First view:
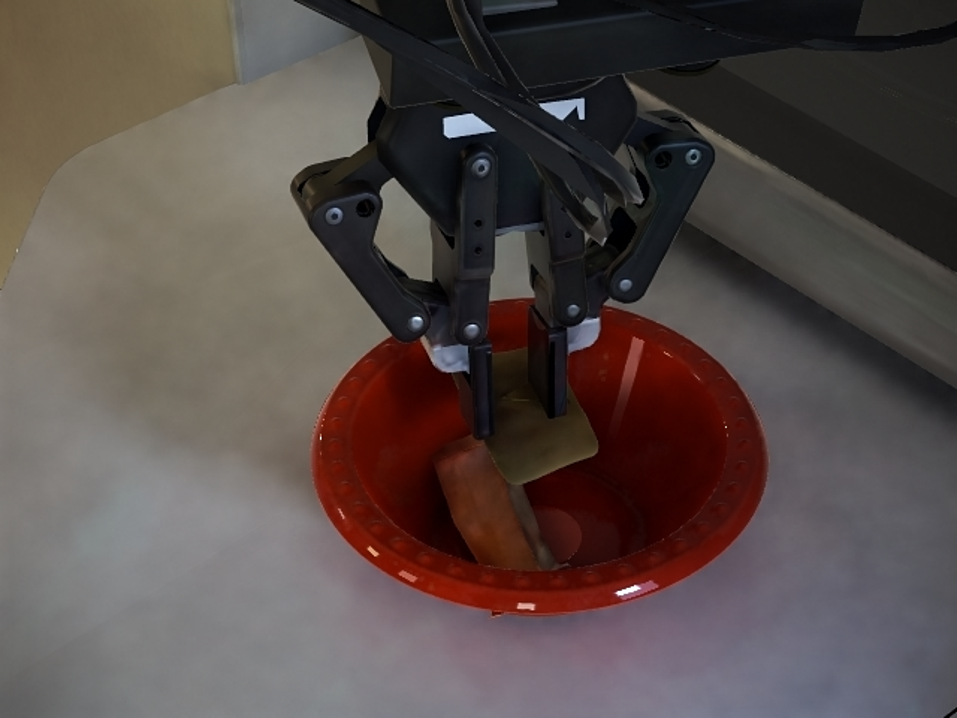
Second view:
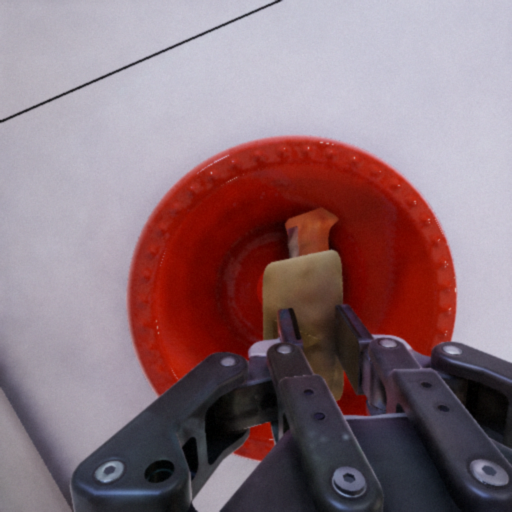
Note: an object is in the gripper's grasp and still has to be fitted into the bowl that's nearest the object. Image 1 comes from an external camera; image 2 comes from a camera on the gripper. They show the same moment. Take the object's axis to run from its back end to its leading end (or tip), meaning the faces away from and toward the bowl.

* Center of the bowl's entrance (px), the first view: (539, 435)
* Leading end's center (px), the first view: (525, 414)
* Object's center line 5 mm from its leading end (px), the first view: (524, 403)
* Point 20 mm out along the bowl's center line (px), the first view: (539, 389)
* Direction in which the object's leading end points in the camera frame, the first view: [0.03, 0.78, 0.63]
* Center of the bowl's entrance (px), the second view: (298, 304)
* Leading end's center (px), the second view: (303, 327)
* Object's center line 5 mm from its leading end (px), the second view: (305, 330)
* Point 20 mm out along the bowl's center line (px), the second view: (307, 314)
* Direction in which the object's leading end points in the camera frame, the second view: [-0.08, -0.09, 0.99]
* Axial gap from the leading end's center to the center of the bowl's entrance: 1.0 mm
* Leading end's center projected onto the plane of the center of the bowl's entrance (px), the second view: (302, 326)
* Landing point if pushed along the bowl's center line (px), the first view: (525, 417)

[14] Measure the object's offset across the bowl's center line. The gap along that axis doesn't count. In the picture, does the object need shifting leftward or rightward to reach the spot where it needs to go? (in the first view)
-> It needs shifting rightward.

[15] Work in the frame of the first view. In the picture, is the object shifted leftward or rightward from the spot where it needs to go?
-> It's shifted leftward.

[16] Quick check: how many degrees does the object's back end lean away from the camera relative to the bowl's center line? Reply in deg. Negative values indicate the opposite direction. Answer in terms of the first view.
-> 1

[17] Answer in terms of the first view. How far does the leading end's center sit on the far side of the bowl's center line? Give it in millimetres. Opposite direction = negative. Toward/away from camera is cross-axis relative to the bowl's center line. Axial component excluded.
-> 9.2

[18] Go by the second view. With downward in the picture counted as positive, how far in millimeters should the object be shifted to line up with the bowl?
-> -10.2 mm
